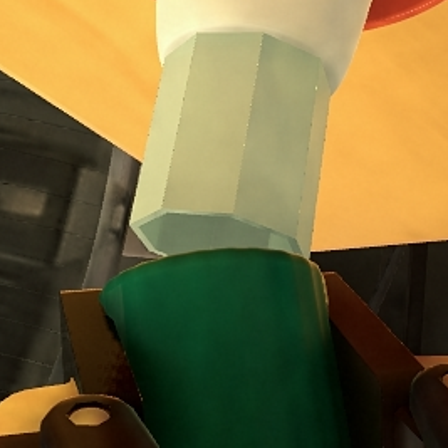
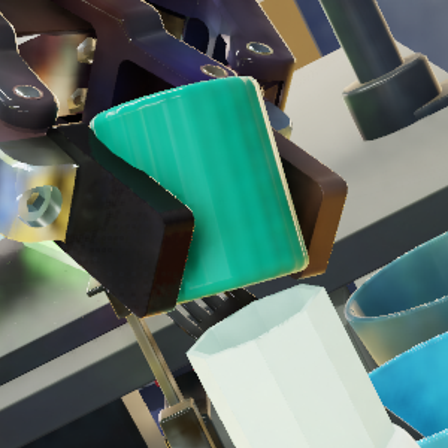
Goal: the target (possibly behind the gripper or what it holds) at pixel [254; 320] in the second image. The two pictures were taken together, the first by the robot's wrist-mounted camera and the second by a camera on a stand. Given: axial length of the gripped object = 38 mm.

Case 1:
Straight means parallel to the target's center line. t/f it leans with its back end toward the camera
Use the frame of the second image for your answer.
false

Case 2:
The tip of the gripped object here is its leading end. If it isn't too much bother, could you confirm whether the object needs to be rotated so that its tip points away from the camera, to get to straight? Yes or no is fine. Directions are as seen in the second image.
Yes

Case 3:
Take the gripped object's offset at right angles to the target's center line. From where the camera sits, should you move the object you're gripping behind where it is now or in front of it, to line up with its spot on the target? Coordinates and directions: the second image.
In front

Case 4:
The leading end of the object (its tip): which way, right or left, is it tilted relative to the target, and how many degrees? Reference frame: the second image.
Left, 12°

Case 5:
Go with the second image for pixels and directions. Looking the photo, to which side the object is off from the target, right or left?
Left

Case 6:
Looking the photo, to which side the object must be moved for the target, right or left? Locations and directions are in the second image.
Right

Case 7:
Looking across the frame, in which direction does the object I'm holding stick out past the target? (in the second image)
To the left.
